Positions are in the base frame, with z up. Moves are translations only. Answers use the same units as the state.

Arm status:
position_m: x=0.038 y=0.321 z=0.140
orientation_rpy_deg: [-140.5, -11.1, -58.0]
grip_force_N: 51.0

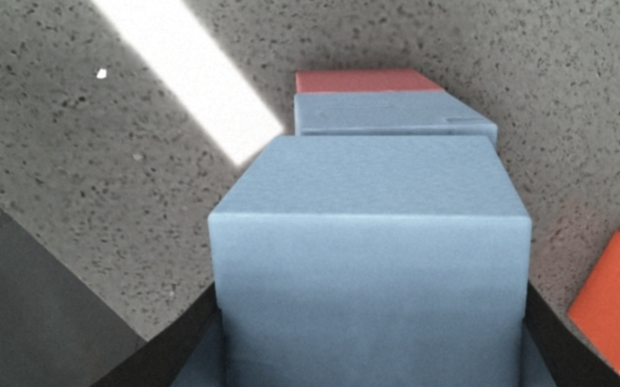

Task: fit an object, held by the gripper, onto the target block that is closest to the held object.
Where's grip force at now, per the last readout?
51.0 N

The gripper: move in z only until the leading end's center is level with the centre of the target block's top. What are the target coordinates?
x=0.038 y=0.321 z=0.129
